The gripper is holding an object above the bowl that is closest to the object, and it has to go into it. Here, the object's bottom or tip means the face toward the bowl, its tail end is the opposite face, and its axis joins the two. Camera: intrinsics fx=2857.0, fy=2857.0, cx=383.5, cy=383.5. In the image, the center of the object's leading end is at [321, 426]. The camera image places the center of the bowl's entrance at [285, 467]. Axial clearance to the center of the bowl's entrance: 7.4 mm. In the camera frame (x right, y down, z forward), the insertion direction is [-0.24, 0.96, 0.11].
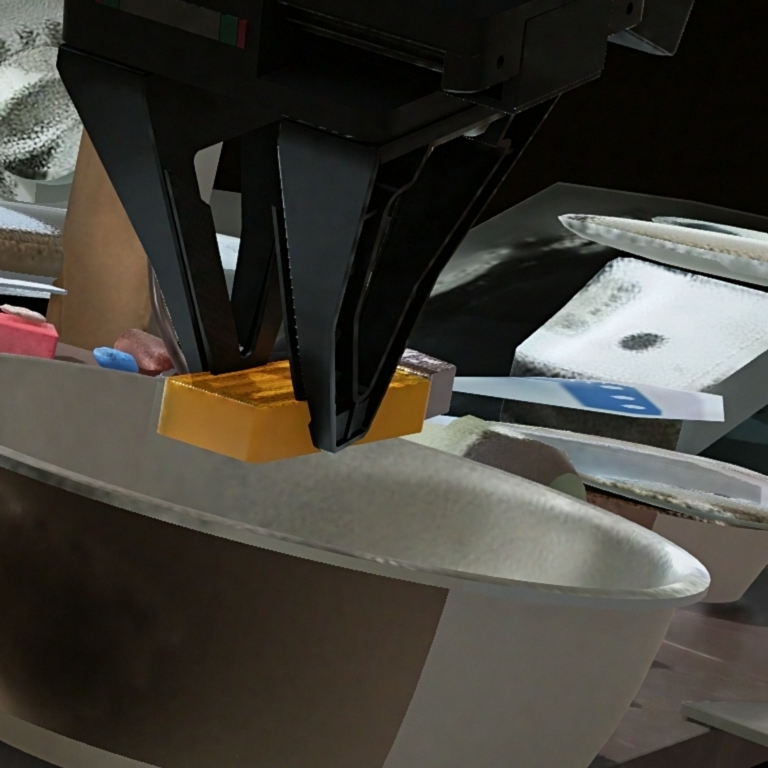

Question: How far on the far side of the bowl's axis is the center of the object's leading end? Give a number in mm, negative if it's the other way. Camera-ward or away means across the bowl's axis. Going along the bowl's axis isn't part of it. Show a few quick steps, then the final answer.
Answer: Bottom at [321, 426], bowl at [285, 467]
Gap along the axis ≈ 7.4 mm
Pushed straight in, it lands at [313, 462]
Its miss has a component of 11.6 px further from the camera
Scale that way ≈ 0.75 px/mm
Offset = 11.6 / 0.75 = 15.5 mm
Final answer: 15.5

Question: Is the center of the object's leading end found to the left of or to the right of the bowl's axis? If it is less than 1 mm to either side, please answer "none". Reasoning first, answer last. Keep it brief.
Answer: Bottom at [321, 426], bowl at [285, 467]
Gap along the axis ≈ 7.4 mm
Pushed straight in, it lands at [313, 462]
Its miss has a component of 25.5 px to the right
Scale that way ≈ 5.05 px/mm
Offset = 25.5 / 5.05 = 5.0 mm
Final answer: right

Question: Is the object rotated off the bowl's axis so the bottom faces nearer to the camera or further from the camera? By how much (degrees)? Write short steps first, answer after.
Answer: If it were straight, the object would be seen about 82° from end-on
It's seen about 77° from end-on
Its tail end leans 82 - 77 = 5° nearer to the camera, so its bottom points further from the camera
Final answer: 5° further

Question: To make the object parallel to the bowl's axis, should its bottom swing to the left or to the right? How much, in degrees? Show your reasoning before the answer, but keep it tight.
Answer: Bottom at [321, 426]
10 mm back along its center line: [330, 378]
If it were straight, that would be at [333, 378]
The difference has a component of 3.2 px to the left
At about 5.0 px/mm, that's 3.2 / 5.0 = 0.6 mm
Its tail end leans asin(0.6 / 10) = 3° that way, so its bottom points to the right
Final answer: 3° left

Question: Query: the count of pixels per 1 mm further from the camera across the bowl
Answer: 0.8

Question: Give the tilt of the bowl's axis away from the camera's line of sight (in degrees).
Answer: 81

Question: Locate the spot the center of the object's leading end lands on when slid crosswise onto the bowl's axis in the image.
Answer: [294, 430]
